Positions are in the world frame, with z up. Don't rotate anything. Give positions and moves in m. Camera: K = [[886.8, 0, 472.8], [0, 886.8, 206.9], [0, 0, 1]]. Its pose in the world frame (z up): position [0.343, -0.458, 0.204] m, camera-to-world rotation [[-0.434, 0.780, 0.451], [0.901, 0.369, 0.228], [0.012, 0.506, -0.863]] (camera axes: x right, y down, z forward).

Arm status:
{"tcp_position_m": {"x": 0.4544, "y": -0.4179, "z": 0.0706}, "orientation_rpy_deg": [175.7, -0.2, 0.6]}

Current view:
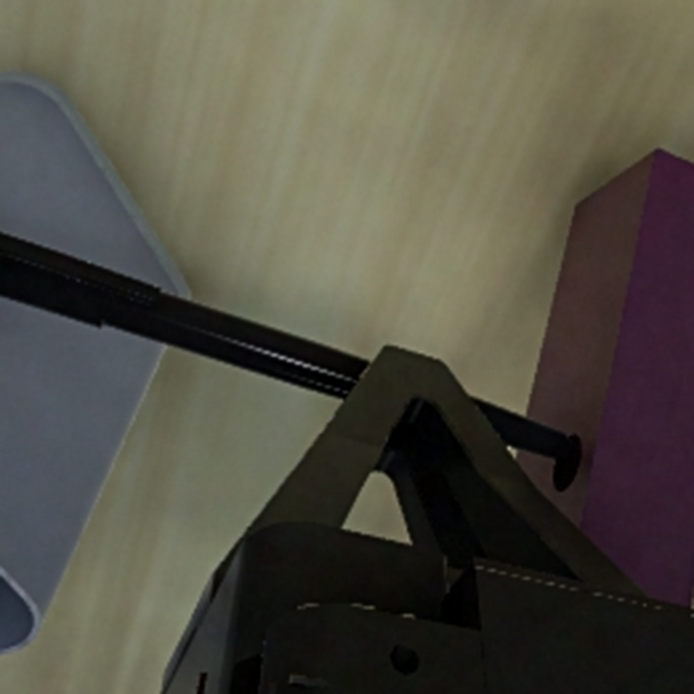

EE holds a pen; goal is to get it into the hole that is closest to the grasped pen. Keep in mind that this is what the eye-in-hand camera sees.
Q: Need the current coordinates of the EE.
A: {"x": 0.4544, "y": -0.4179, "z": 0.0706}
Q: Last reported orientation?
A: [175.7, -0.2, 0.6]
